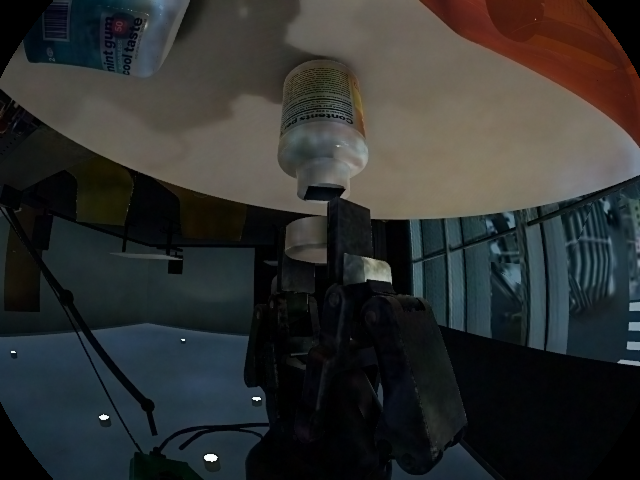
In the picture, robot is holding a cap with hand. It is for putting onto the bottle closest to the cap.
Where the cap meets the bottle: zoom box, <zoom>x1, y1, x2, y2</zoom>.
<zoom>270, 160, 390, 280</zoom>
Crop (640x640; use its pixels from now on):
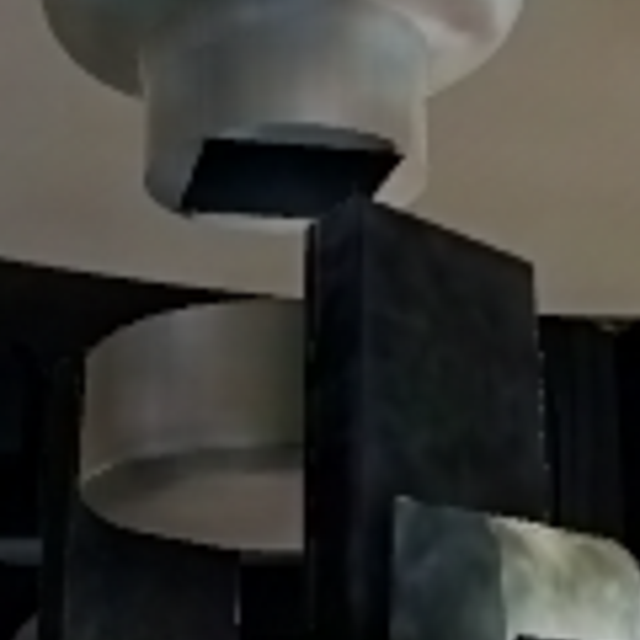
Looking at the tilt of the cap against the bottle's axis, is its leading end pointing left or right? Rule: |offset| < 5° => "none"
none
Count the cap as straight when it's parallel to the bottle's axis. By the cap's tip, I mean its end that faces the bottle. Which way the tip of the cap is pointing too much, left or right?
It points too much to the right.
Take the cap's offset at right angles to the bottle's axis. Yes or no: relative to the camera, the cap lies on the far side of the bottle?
No
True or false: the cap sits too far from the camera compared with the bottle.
False
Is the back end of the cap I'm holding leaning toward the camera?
Yes.
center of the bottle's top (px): (285, 183)
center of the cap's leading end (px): (286, 380)
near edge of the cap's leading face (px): (285, 299)
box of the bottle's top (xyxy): [145, 123, 429, 232]
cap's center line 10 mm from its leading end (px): (285, 478)
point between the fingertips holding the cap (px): (268, 303)
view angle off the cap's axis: 70°
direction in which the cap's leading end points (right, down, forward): [0.02, -0.95, 0.31]
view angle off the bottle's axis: 68°
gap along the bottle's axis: 24 mm
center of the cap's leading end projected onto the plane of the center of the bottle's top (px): (282, 156)
